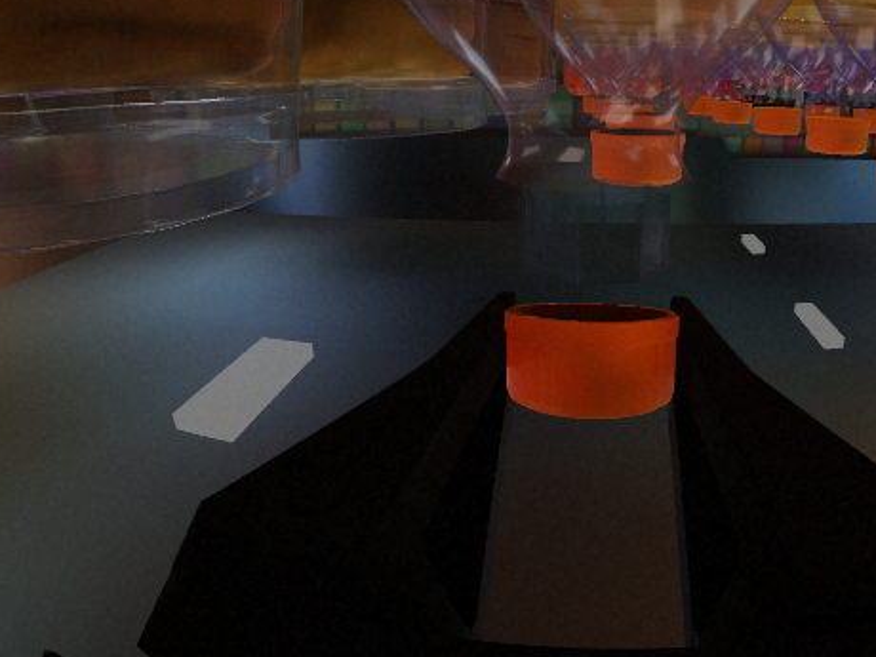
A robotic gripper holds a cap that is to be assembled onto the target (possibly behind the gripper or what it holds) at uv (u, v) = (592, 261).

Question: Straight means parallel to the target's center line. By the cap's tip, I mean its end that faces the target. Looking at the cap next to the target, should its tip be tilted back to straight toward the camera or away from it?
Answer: Its tip should be tilted back toward the camera.
